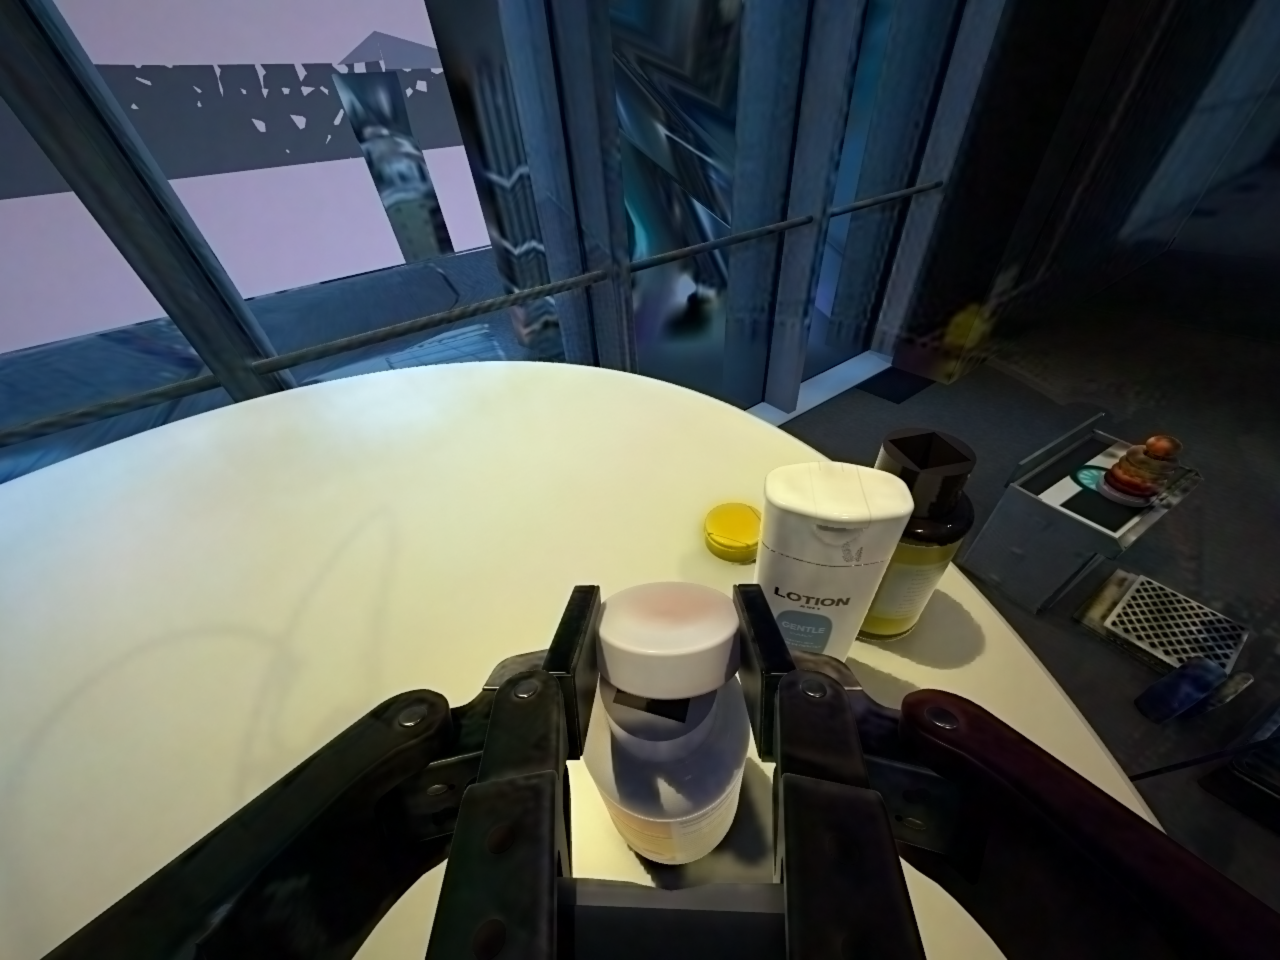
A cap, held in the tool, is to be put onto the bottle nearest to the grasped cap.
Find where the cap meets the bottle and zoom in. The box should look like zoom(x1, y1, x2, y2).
zoom(500, 500, 780, 780)
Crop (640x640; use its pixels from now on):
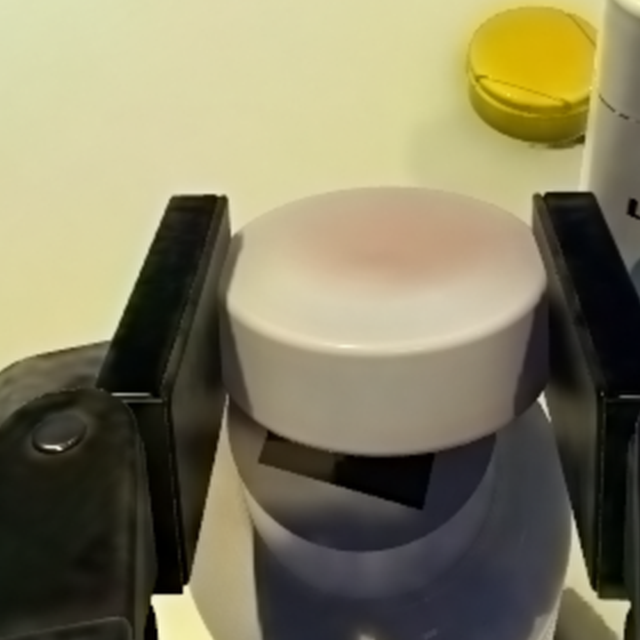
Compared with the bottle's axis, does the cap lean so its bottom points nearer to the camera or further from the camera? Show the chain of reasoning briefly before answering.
Bottom at (384, 347)
10 mm back along its center line: (380, 270)
If it were straight, that would be at (380, 301)
The difference has a component of 37.7 px further from the camera
At about 7.72 px/mm, that's 37.7 / 7.72 = 4.9 mm
Its top leans asin(4.9 / 10) = 29° that way, so its bottom points nearer to the camera
=> Nearer
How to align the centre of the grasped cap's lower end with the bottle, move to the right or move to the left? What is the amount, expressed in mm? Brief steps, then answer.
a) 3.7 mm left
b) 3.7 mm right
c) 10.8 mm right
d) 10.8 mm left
Bottom at (384, 347), bottle at (360, 402)
Gap along the axis ≈ 13.0 mm
Pushed straight on, it lands at (389, 399)
Its miss has a component of 28.7 px to the right
Scale that way ≈ 7.77 px/mm
Offset = 28.7 / 7.77 = 3.7 mm
=> a
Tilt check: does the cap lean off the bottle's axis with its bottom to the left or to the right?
Left
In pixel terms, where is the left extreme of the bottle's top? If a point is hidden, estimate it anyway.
(225, 416)
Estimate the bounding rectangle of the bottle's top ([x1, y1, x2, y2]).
[226, 281, 497, 551]
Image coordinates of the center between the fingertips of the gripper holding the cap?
(379, 262)
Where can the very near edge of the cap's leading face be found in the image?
(405, 459)
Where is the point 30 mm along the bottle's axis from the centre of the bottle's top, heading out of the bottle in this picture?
(344, 271)
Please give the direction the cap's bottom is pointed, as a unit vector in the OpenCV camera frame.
[0.06, 0.98, 0.18]
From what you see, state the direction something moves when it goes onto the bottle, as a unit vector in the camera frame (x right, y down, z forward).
[0.09, 0.77, 0.64]
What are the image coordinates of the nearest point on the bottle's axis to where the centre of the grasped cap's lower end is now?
(354, 351)
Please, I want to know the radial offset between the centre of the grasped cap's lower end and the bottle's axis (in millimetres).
3.7
